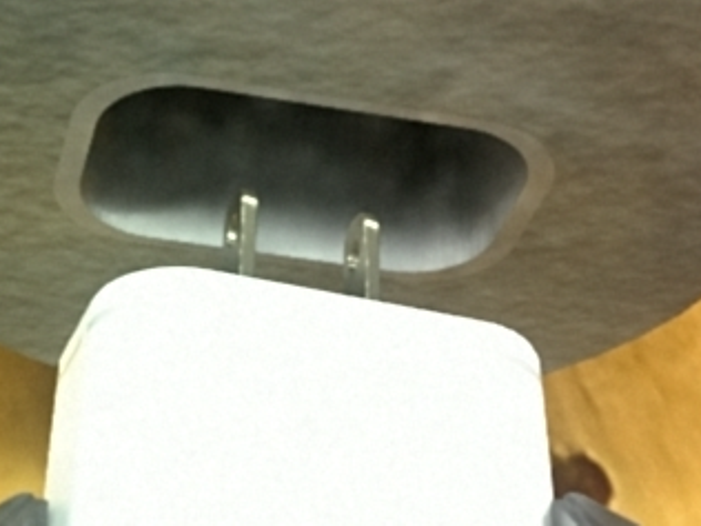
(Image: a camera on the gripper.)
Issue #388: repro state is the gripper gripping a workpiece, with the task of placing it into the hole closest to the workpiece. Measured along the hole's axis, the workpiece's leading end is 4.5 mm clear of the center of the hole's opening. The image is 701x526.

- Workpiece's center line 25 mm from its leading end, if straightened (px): x=295, y=461

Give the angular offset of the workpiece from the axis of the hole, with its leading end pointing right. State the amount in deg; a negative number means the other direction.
-1

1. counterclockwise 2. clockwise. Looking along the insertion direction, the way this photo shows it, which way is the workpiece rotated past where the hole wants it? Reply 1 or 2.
2

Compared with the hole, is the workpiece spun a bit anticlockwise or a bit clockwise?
clockwise

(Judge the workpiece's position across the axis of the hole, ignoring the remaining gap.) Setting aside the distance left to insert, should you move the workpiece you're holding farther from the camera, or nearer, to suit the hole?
Farther
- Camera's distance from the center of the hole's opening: 18.2 cm
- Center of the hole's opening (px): x=302, y=184
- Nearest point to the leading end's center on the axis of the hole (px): x=301, y=224
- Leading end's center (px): x=301, y=208

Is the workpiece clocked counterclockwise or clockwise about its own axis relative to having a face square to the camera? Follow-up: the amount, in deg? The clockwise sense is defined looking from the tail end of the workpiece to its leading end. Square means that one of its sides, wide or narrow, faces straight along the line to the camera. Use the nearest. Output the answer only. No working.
Clockwise, 19°
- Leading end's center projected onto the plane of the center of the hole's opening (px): x=301, y=169
